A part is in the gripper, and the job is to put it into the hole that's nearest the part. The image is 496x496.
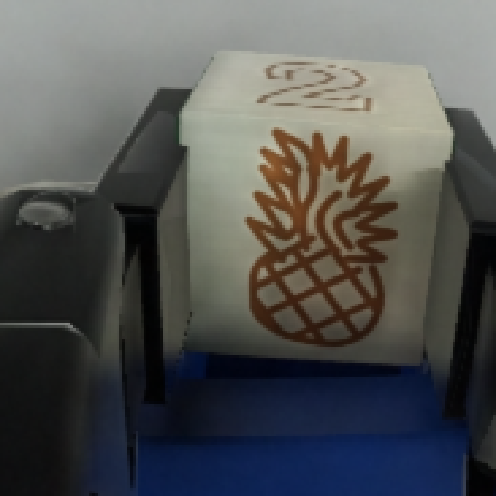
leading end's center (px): (304, 300)
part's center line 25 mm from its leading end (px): (316, 120)
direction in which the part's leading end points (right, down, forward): [-0.11, 0.93, 0.36]
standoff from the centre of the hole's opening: 2 mm
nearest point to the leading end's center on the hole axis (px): (301, 299)
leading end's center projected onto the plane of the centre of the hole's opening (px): (304, 310)
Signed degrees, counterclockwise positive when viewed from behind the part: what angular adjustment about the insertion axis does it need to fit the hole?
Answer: +3
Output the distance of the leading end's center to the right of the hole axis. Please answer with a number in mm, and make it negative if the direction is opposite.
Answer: 0
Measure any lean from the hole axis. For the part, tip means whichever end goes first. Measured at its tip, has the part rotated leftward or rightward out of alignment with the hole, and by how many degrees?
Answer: Leftward, 4°
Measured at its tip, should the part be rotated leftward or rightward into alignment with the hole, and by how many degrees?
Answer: Rightward, 4°
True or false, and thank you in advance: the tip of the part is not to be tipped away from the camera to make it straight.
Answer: False
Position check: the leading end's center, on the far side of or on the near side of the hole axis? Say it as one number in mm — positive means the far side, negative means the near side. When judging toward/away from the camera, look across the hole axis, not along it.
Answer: 0
